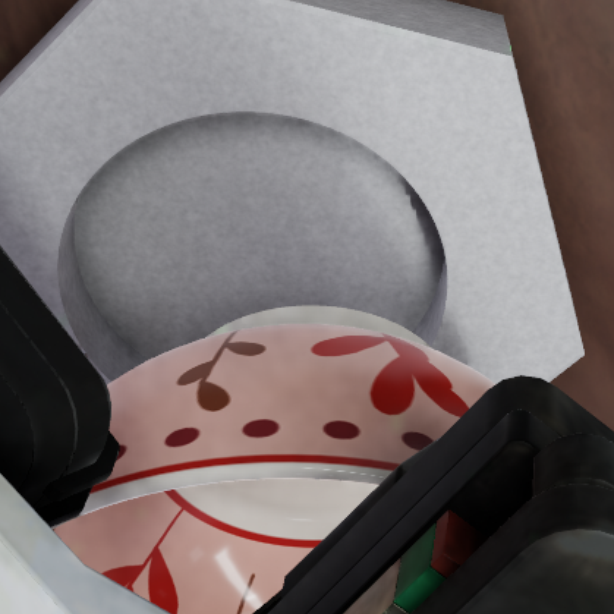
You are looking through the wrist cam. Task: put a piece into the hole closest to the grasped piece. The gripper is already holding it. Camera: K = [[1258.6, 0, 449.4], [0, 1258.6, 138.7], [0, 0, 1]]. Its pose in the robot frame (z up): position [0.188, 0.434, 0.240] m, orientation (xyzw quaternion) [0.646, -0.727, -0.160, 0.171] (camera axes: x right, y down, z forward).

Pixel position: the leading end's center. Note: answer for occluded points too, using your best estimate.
[316, 399]

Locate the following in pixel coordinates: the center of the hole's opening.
[254, 285]

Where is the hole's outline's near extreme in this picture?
[273, 113]

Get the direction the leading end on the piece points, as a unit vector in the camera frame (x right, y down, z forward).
[-0.03, -0.64, 0.77]

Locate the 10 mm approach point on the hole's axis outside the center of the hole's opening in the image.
[249, 313]

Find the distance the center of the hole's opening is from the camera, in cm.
26.3 cm

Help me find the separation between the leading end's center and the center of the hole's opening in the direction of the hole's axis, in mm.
15

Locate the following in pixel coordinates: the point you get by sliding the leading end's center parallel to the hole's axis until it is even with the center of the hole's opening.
[319, 354]

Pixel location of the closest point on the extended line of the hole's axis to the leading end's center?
[247, 328]

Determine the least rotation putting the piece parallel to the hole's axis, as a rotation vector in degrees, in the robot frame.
[2, 13, 0]

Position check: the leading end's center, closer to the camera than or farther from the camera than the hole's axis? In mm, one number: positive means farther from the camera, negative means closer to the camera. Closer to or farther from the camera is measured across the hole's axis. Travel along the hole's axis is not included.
15

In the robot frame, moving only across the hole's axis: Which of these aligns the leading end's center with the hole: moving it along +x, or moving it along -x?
+x

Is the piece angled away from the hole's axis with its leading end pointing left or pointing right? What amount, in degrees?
2° left

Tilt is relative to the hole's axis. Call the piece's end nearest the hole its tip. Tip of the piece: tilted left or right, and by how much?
Left by 2°

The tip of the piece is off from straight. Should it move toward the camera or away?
away

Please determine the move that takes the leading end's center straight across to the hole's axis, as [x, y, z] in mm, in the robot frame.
[18.9, 10.5, 0.0]

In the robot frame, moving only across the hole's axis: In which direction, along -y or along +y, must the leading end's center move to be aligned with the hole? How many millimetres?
11 mm +y
